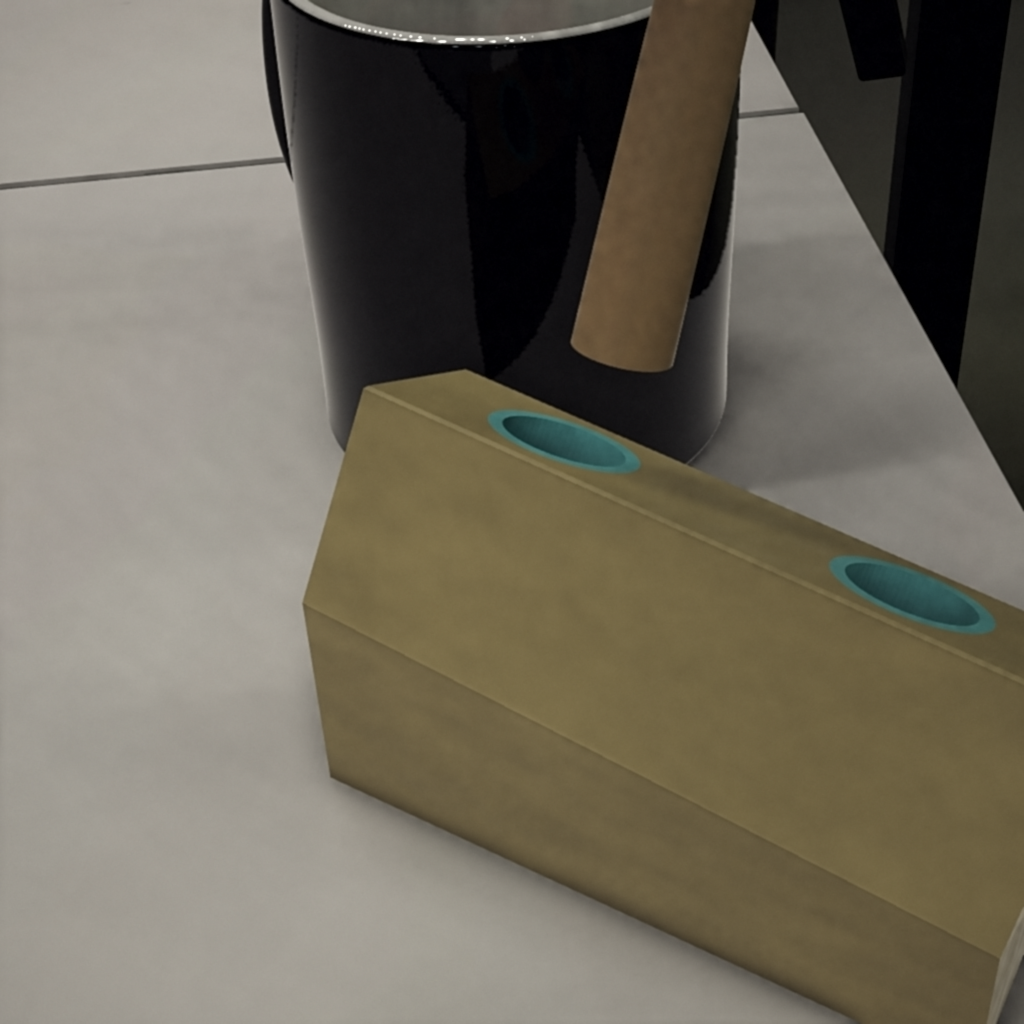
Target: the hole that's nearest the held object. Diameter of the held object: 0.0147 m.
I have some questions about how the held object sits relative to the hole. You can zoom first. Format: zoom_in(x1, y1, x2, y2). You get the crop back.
zoom_in(360, 30, 990, 660)
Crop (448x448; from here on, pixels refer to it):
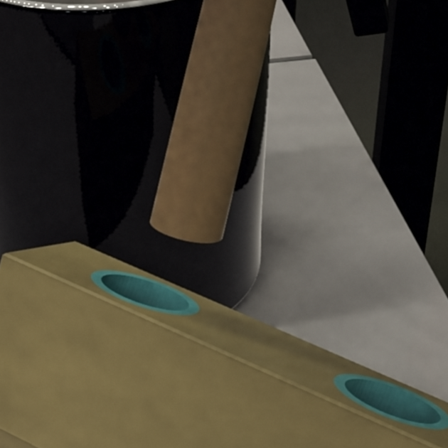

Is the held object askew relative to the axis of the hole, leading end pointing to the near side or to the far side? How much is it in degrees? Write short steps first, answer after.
If it were straight, the held object would be seen about 78° from end-on
It's seen about 73° from end-on
Its tail end leans 78 - 73 = 5° to the near side, so its leading end points to the far side
Answer: far side, 5°

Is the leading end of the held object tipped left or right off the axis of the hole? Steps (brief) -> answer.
Leading end at [186, 229]
30 mm back along its center line: [221, 80]
If it were straight, that would be at [234, 82]
The difference has a component of 13.5 px left
At about 5.27 px/mm, that's 13.5 / 5.27 = 2.6 mm
Its tail end leans asin(2.6 / 30) = 5° that way, so its leading end points right
Answer: right

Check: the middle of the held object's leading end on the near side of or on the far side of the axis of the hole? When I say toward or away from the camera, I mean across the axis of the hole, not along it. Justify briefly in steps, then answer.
Leading end at [186, 229], hole at [145, 292]
Gap along the axis ≈ 15.5 mm
Pushed straight in, it lands at [162, 301]
Its miss has a component of 3.2 px to the near side
Scale that way ≈ 1.27 px/mm
Offset = 3.2 / 1.27 = 2.5 mm
Answer: near side

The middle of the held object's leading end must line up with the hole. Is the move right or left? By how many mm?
left, 3.9 mm

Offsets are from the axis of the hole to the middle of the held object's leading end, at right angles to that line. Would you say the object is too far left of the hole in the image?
No
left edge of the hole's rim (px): [101, 277]
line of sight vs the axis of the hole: 75°
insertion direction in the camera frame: [-0.29, 0.91, 0.30]
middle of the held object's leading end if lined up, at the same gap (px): [168, 220]
